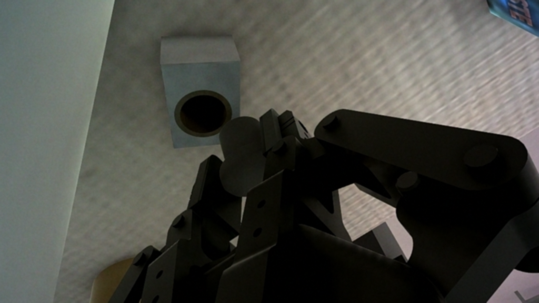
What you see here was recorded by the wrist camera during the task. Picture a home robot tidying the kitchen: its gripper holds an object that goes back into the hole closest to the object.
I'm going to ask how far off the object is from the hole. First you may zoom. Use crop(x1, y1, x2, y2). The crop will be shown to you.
crop(140, 60, 320, 240)
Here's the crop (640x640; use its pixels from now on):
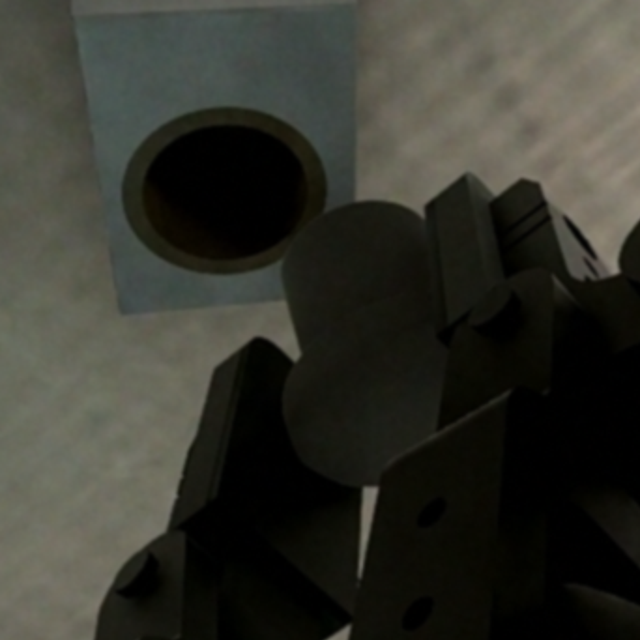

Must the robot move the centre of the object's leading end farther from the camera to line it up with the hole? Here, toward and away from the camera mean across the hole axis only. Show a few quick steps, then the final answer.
Leading end at [356, 256], hole at [226, 195]
Gap along the axis ≈ 15.8 mm
Pushed straight in, it lands at [339, 189]
Its miss has a component of 13.7 px farther from the camera
Scale that way ≈ 5.83 px/mm
Offset = 13.7 / 5.83 = 2.3 mm
Final answer: No

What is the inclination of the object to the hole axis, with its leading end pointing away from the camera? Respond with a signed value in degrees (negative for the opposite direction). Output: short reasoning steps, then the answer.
Leading end at [356, 256]
20 mm back along its center line: [398, 365]
If it were straight, that would be at [381, 356]
The difference has a component of 14.0 px farther from the camera
At about 5.91 px/mm, that's 14.0 / 5.91 = 2.4 mm
Its tail end leans asin(2.4 / 20) = 7° that way, so its leading end points closer to the camera
Final answer: -7

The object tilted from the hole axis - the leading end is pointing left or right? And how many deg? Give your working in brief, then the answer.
Leading end at [356, 256]
20 mm back along its center line: [398, 365]
If it were straight, that would be at [381, 356]
The difference has a component of 15.6 px right
At about 8.16 px/mm, that's 15.6 / 8.16 = 1.9 mm
Its tail end leans asin(1.9 / 20) = 5° that way, so its leading end points left
Final answer: Left, 5°
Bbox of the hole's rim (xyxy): [141, 124, 308, 260]
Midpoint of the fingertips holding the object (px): [393, 344]
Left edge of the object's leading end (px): [278, 276]
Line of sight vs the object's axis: 46°
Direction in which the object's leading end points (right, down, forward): [-0.31, -0.71, 0.63]
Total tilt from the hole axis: 9°
